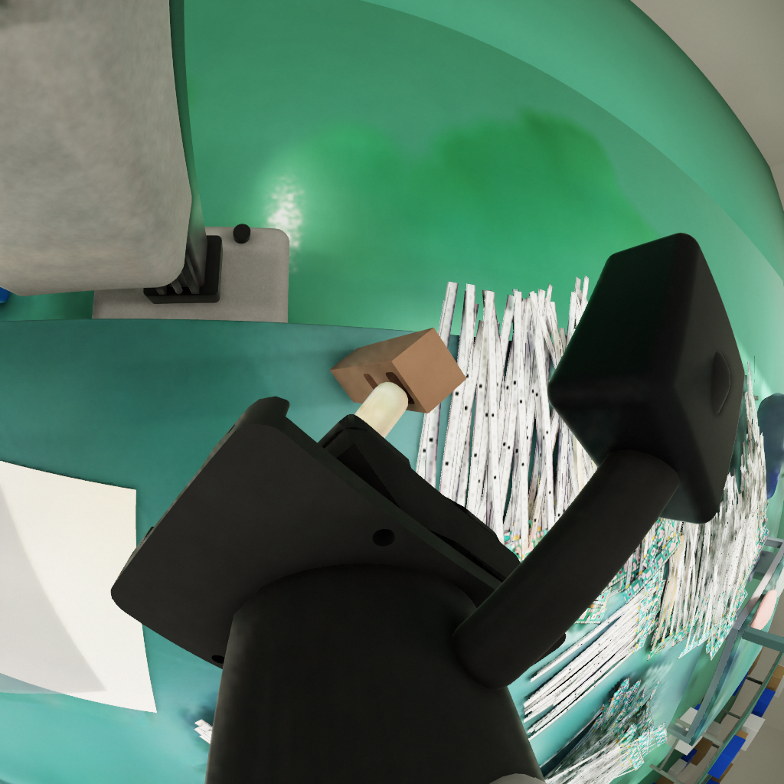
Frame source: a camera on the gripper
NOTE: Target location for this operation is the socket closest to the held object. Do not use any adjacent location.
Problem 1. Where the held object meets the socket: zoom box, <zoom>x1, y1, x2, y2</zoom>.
<zoom>340, 340, 440, 440</zoom>
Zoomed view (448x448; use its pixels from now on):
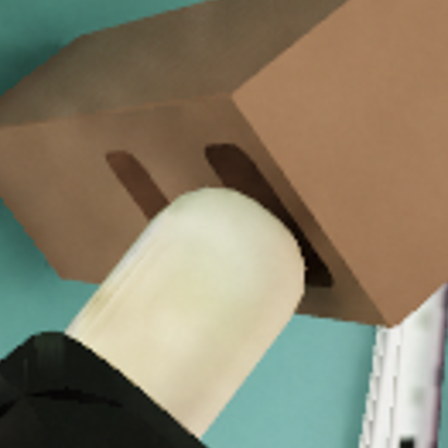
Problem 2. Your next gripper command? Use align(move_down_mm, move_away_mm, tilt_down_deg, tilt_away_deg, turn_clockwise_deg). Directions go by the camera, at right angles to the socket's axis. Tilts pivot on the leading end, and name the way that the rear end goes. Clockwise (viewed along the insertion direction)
align(0.4, 4.9, -11, -3, 13)
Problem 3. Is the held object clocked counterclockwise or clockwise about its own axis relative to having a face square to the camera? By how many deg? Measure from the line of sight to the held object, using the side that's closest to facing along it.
Clockwise, 6°
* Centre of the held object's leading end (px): [263, 215]
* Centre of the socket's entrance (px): [268, 216]
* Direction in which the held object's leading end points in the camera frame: [0.60, -0.76, 0.24]
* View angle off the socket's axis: 71°
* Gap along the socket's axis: 2 mm
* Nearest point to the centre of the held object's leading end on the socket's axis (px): [254, 228]
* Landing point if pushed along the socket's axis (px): [277, 203]
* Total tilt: 12°
